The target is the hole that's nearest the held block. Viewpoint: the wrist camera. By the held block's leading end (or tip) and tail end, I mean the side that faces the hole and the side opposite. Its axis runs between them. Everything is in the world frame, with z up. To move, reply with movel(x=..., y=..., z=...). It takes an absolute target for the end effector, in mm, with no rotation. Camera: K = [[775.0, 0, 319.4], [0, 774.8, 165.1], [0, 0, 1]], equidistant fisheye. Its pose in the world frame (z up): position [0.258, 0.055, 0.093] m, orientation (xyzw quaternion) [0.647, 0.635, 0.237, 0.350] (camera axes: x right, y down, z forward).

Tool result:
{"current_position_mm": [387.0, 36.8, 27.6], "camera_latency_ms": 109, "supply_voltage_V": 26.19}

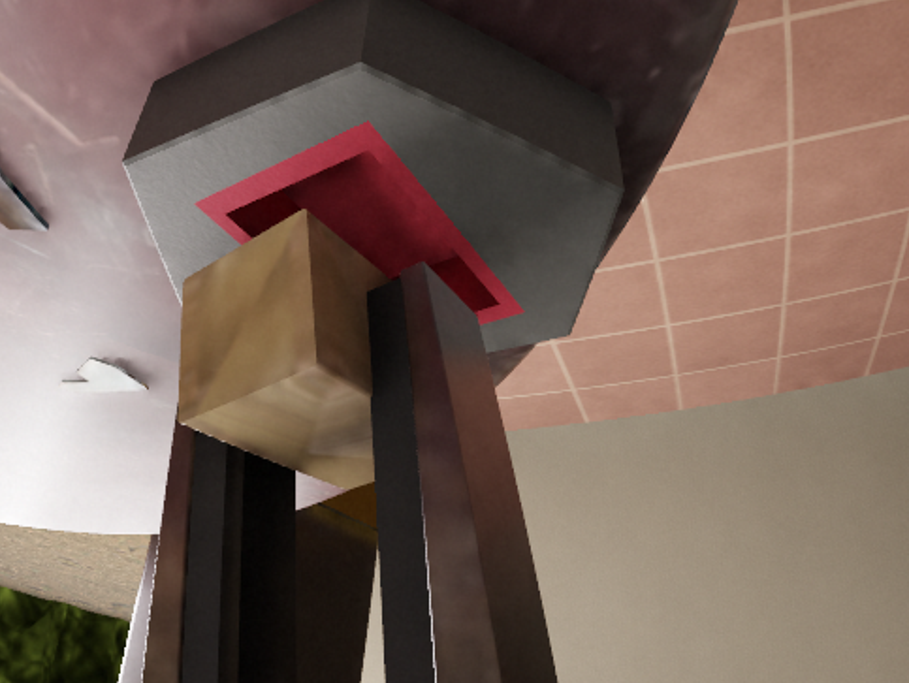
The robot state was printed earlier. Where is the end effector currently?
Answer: [387.0, 36.8, 27.6]
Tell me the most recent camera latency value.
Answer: 109 ms
